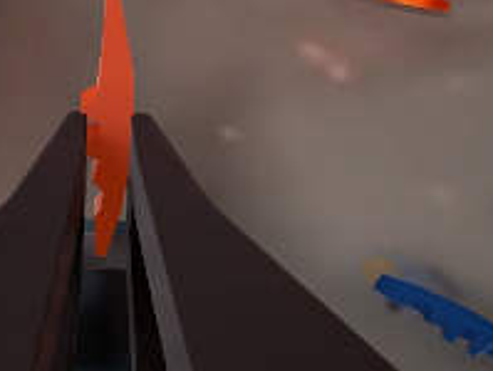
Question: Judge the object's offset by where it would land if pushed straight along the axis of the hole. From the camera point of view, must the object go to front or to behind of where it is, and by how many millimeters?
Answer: To behind, 2.0 mm
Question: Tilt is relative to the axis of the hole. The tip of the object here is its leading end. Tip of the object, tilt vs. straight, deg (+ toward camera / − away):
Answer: 9.1°
